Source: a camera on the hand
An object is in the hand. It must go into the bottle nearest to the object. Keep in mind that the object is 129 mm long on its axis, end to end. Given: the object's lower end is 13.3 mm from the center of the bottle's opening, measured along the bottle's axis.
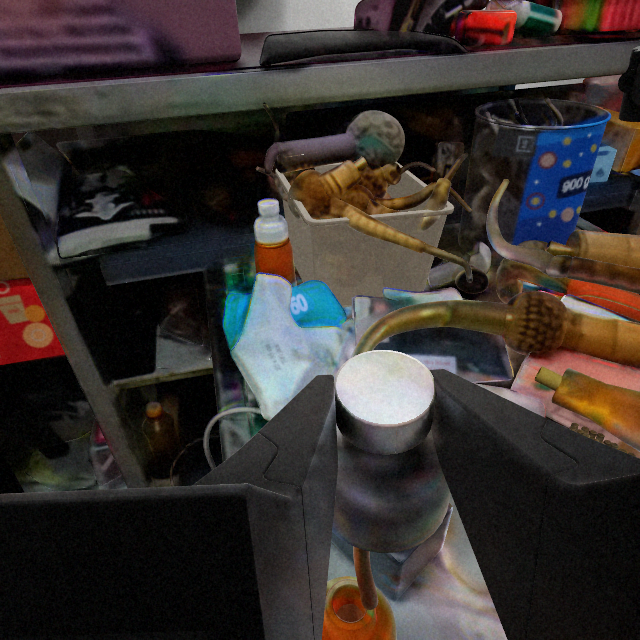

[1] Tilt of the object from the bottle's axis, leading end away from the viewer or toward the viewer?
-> Away

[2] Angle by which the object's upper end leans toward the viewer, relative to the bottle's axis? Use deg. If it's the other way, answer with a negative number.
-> 5

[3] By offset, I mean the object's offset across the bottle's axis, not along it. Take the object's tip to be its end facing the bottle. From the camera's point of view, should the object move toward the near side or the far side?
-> Toward the far side.

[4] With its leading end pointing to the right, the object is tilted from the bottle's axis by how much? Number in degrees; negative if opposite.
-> 0

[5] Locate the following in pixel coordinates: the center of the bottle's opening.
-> x=349, y=602

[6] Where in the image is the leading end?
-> x=369, y=601

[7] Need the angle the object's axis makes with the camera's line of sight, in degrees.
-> 19

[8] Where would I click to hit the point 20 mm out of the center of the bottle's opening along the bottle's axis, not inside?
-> x=349, y=579

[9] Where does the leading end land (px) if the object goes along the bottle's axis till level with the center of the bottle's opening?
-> x=368, y=616
